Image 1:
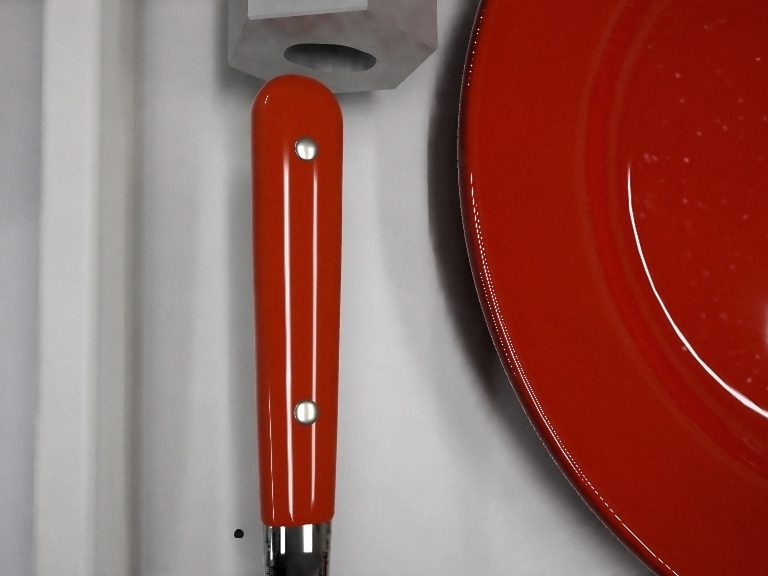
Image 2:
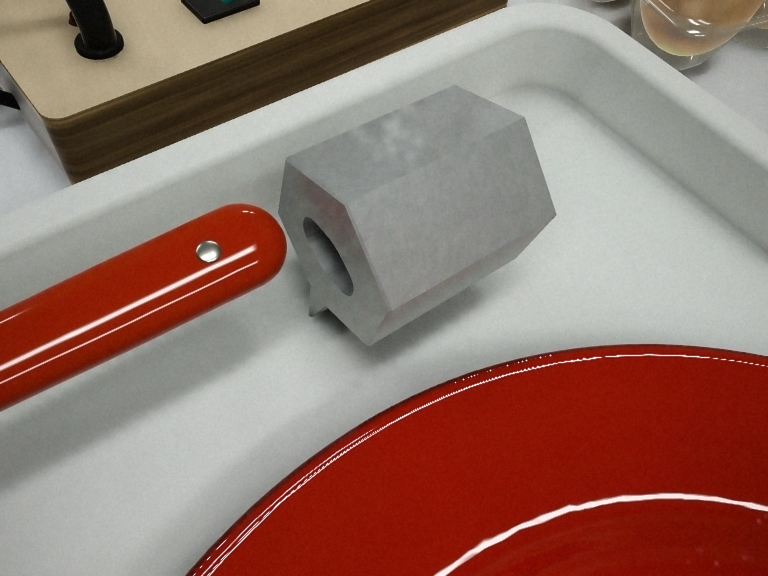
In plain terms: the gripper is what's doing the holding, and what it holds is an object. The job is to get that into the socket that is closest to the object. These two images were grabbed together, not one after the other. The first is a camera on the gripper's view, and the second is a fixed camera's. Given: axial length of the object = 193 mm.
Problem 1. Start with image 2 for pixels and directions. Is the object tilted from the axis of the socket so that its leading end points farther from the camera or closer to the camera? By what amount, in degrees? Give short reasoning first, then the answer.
If it were straight, the object would be seen about 73° from end-on
It's seen about 72° from end-on
Its rear end leans 73 - 72 = 1° closer to the camera, so its leading end points farther from the camera
Answer: farther, 1°

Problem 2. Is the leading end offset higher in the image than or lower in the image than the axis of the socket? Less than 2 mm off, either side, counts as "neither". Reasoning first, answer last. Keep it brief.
Leading end at (280, 228), socket at (327, 256)
Gap along the axis ≈ 7.3 mm
Pushed straight in, it lands at (309, 214)
Its miss has a component of 46.3 px up in the image
Scale that way ≈ 4.61 px/mm
Offset = 46.3 / 4.61 = 10.0 mm
Answer: higher

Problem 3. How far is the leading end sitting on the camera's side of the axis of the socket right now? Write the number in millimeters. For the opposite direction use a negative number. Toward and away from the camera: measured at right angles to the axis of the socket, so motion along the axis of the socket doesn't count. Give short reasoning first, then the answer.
Image 2: leading end at (280, 228), socket at (327, 256)
Image 1: leading end at (297, 76), socket at (330, 58)
Let g be the gap along the axis, d the offset away from image 2's camera, and s the offset downward in image 2
s ≈ -10.0 mm
In image 2 it looks 6.0 mm out along the axis: 0.94 g + 0.34 d + 0.01 s = 6.0
In image 1 it looks -6.7 mm across the axis (right is positive): -0.61 d + 0.79 s = -6.7
Solving: g = 7.2 mm, d = -2.0 mm
Answer: 2.0
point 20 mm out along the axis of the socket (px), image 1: (331, 148)
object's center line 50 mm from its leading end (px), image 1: (297, 322)
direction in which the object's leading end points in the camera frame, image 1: [-0.01, -0.99, 0.12]
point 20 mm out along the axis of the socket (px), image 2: (247, 298)
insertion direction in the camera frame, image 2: [0.80, -0.45, 0.39]
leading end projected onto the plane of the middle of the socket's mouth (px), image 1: (297, 41)

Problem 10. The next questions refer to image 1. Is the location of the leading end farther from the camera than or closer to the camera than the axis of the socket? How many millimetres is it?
closer, 7.6 mm
